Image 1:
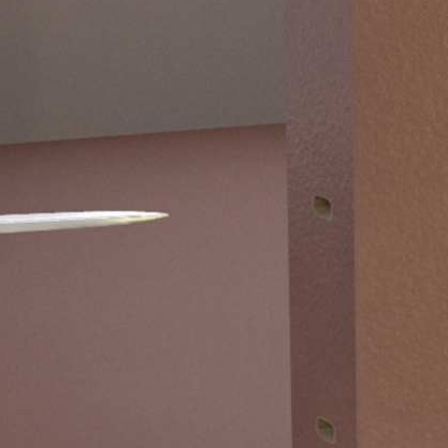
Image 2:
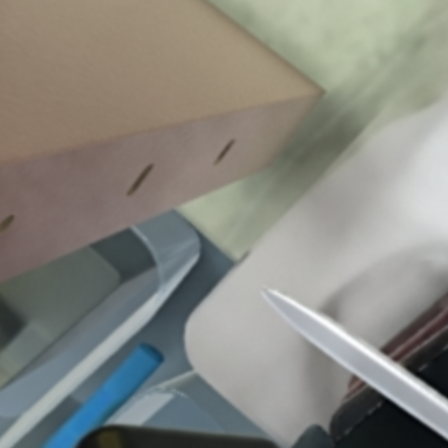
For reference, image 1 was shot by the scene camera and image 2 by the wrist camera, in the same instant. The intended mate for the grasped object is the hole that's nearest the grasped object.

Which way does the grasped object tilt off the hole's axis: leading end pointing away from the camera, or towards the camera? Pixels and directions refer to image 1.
away
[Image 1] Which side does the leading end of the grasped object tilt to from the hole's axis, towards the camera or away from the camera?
away
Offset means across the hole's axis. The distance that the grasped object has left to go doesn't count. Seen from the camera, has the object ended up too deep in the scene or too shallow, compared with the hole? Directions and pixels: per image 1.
Too deep
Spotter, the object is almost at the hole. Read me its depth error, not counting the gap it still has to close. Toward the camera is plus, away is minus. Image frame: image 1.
-2.3 mm
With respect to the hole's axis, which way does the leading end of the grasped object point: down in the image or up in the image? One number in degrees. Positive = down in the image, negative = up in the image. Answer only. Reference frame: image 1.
3
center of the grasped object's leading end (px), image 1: (168, 215)
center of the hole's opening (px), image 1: (322, 207)
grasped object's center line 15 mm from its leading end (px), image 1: (82, 219)
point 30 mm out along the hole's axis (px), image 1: (152, 226)
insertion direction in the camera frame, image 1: [0.94, -0.12, 0.32]
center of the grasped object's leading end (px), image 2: (261, 288)
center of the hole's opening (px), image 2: (140, 180)
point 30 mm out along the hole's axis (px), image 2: (291, 288)
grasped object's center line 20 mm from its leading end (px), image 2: (359, 357)
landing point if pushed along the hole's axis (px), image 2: (128, 193)
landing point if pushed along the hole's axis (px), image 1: (315, 198)
